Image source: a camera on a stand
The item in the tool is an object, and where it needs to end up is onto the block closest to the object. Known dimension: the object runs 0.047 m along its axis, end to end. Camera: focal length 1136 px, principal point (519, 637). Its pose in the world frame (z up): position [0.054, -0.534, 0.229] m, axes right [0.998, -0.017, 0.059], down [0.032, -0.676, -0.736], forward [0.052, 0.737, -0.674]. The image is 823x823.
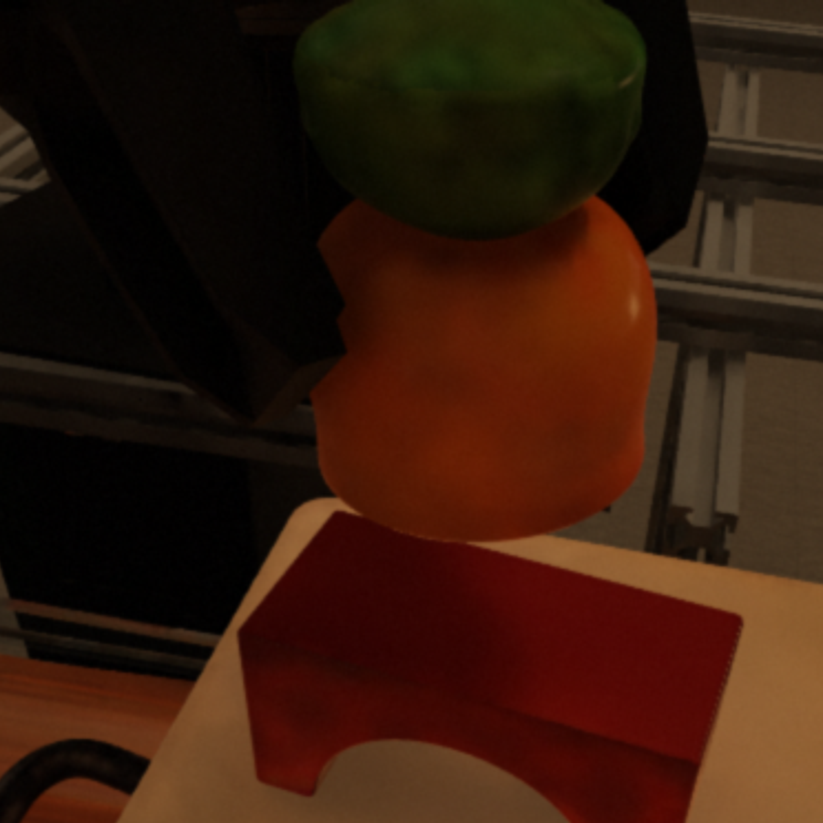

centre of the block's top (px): (496, 621)
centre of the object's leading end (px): (481, 447)
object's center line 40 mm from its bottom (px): (469, 68)
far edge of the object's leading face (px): (487, 366)
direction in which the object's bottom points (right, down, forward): [0.00, 0.74, 0.68]
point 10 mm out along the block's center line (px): (500, 560)
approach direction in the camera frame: [-0.06, 0.74, 0.67]
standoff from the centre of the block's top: 26.6 mm
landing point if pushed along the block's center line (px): (474, 622)
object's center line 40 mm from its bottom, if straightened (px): (498, 69)
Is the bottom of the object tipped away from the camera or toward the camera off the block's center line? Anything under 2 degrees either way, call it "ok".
ok
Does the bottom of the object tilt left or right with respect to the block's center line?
right
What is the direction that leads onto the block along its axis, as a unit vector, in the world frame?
[0.00, 0.00, -1.00]
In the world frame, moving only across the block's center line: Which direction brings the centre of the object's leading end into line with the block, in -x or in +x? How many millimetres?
+x, 2.9 mm
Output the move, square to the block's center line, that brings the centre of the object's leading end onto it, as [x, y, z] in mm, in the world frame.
[2.9, 0.3, 0.0]
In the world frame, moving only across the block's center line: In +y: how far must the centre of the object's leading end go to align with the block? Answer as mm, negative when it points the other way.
0.3
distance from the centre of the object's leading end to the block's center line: 2.9 mm
